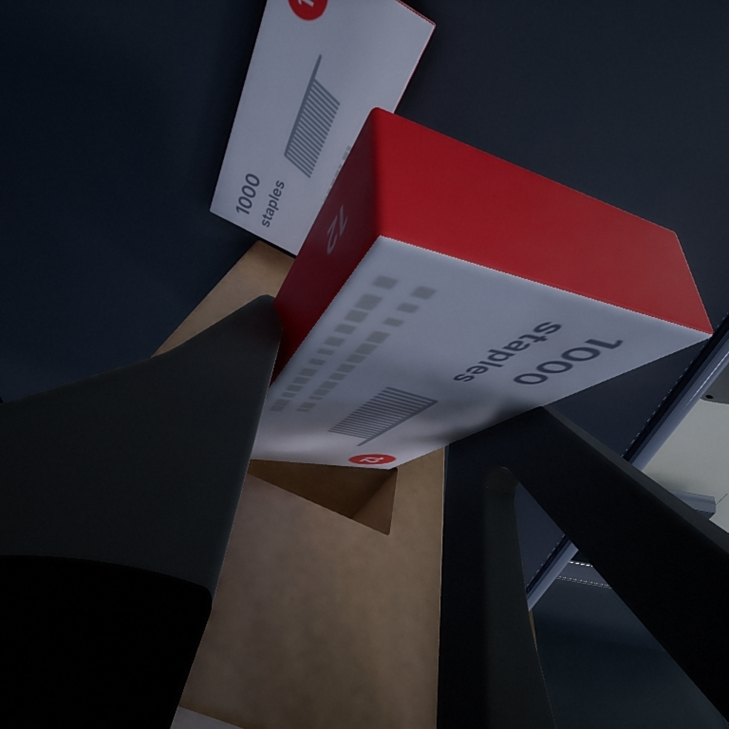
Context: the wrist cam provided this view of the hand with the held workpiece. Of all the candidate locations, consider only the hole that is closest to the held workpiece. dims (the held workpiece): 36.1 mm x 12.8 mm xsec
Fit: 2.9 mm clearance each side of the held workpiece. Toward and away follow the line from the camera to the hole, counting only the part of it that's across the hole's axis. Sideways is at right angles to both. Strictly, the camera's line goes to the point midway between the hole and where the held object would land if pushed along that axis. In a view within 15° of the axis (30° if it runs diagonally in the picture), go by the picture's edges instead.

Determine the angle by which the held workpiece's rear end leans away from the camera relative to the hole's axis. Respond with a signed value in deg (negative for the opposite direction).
-20

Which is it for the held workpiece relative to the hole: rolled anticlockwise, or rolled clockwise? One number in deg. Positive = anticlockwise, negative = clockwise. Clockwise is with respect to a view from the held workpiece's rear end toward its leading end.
22

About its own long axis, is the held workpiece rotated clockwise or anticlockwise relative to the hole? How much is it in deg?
22° anticlockwise

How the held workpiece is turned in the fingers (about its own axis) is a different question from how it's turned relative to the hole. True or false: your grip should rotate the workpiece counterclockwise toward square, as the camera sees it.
False

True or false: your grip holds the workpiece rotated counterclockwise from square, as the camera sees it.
True
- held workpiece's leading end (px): (311, 433)
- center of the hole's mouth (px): (310, 461)
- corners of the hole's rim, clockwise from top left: (238, 392), (398, 467), (389, 536), (202, 453)
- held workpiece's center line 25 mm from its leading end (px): (361, 394)
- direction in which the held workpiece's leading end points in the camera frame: [-0.42, 0.38, 0.82]
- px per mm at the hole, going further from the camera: 3.6
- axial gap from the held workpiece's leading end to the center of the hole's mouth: 7.5 mm
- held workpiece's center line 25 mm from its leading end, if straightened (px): (365, 350)
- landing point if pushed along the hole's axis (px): (298, 453)
